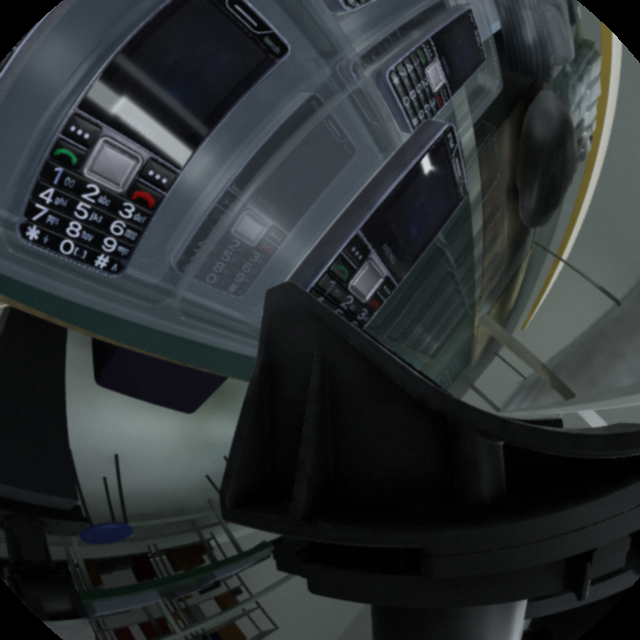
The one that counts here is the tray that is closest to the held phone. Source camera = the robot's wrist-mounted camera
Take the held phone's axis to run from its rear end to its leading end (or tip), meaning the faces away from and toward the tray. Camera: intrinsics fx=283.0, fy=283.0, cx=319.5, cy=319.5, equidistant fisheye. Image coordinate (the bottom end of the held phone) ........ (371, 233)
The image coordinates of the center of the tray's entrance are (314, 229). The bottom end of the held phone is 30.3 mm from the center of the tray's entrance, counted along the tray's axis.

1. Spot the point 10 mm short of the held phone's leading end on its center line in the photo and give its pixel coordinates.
(387, 242)
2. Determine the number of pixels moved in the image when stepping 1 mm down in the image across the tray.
1.9
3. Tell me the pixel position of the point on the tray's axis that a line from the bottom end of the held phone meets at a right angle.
(353, 254)
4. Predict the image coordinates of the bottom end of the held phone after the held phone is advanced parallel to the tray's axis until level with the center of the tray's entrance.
(330, 211)
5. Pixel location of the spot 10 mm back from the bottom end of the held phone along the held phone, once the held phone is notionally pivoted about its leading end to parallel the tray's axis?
(387, 243)
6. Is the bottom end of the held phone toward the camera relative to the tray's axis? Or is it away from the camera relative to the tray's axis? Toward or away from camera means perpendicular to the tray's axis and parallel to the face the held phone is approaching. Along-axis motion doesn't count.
Away
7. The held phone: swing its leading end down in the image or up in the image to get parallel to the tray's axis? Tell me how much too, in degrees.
Up, 1°
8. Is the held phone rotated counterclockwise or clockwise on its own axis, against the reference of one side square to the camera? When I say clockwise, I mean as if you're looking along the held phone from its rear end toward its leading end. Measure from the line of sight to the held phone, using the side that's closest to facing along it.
Clockwise
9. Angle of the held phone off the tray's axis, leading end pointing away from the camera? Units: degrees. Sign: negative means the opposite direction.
0
